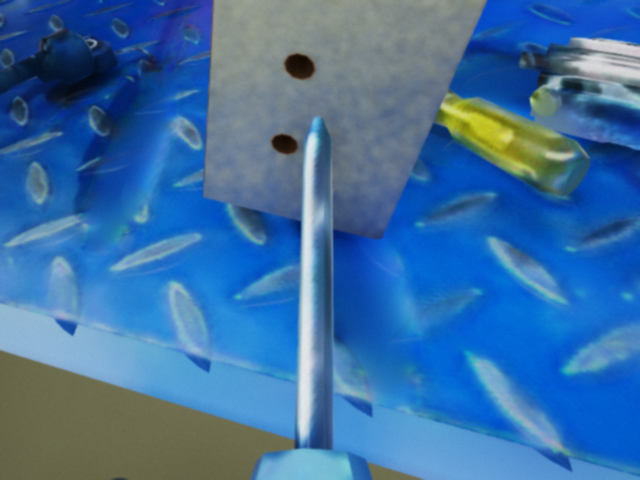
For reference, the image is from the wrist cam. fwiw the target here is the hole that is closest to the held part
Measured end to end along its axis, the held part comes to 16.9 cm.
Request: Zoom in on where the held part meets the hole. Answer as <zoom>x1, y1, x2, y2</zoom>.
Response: <zoom>240, 0, 450, 210</zoom>
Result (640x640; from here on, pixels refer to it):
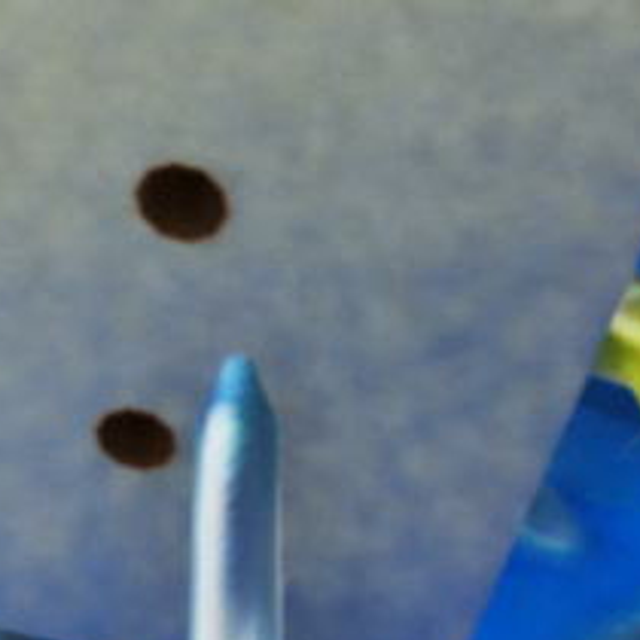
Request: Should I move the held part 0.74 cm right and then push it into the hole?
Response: No. That move goes the wrong way. Tilt the held part's rear end 10.0° left and 6.8° toward the camera, pivoting on its leading end. Shift the held part 0.74 cm left. Then push it straight in.
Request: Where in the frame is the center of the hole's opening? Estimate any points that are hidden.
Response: (181, 203)
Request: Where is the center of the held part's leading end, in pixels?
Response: (238, 365)
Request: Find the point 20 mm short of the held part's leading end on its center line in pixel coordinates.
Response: (237, 580)
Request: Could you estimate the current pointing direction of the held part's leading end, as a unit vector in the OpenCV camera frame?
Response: [0.00, -0.83, 0.55]
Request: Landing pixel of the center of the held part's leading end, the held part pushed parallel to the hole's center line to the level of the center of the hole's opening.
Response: (270, 233)
